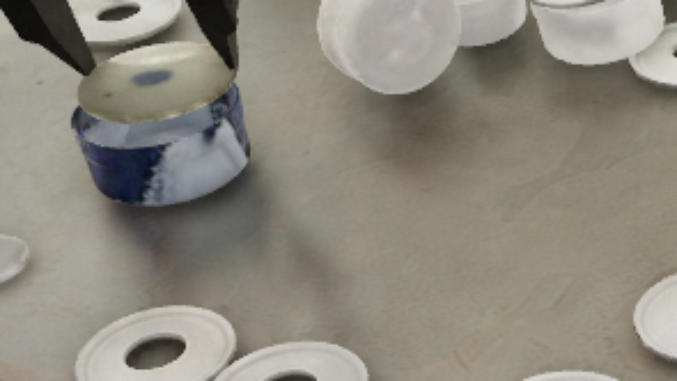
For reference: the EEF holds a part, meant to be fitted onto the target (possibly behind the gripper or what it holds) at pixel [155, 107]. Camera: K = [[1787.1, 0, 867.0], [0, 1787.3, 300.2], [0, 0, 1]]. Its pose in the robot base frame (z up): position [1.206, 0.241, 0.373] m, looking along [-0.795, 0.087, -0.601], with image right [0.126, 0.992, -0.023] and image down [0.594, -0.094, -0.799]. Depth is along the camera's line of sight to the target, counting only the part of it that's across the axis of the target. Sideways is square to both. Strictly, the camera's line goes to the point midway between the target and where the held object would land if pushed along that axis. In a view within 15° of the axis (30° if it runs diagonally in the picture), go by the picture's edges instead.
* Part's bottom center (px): x=158, y=84
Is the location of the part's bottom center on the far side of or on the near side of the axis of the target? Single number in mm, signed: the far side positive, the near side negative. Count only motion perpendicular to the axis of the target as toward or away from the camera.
-8
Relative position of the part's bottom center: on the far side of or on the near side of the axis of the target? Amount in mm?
8 mm to the near side
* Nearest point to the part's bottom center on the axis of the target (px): x=147, y=77
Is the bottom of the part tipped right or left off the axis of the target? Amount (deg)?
0°
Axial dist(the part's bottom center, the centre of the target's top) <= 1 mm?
No
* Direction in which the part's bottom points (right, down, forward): [0.03, 0.80, 0.59]
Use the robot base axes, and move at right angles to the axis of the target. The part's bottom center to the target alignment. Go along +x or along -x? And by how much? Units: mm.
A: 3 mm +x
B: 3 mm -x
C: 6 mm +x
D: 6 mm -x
D
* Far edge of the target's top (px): x=145, y=71
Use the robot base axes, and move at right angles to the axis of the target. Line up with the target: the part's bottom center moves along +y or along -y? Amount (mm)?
5 mm -y
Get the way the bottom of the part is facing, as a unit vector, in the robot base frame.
[0.01, 0.00, -1.00]
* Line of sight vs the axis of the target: 62°
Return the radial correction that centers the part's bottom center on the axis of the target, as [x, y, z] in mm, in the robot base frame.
[-6.3, -5.4, 0.0]
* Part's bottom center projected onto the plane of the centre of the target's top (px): x=167, y=114
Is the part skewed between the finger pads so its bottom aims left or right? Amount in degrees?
Unclear from this view: probably between 56° left and 10° right. A closer look or another angle would help.
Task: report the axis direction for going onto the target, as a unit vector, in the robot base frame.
[0.00, 0.00, -1.00]
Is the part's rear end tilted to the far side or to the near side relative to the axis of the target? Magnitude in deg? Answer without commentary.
0°
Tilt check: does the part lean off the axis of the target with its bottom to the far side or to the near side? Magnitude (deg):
0°
